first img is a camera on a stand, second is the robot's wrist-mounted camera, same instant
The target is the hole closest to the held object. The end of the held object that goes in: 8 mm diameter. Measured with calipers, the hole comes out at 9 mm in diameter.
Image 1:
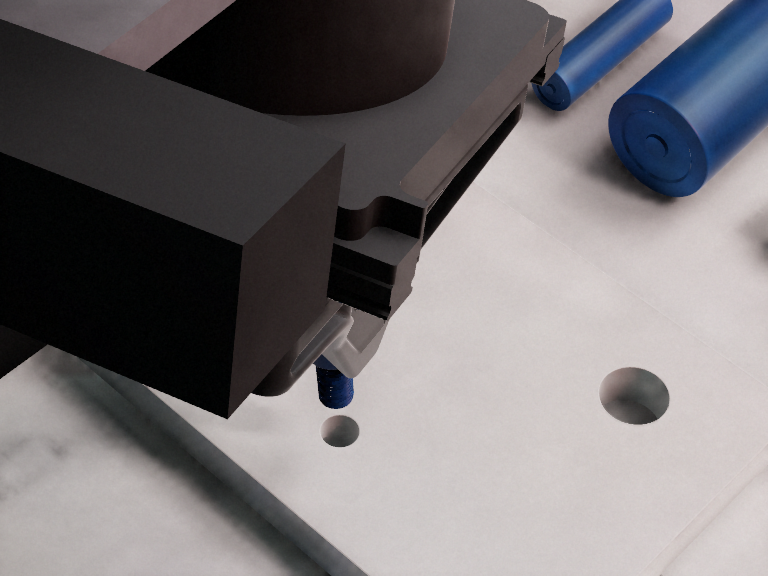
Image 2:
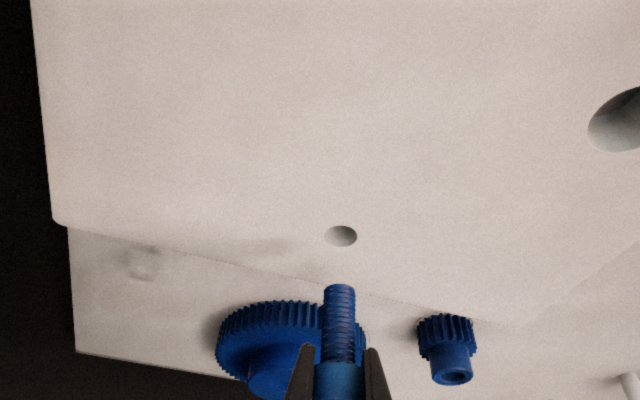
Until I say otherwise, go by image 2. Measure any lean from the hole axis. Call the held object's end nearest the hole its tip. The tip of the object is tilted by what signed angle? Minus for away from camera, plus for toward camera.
+4°
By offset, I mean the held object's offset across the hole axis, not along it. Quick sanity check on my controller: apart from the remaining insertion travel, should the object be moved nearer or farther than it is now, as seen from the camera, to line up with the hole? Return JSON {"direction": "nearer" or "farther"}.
{"direction": "nearer"}
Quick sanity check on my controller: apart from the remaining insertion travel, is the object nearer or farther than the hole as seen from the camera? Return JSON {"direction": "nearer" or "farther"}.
{"direction": "farther"}
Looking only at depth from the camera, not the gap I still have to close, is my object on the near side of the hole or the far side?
It's on the far side.
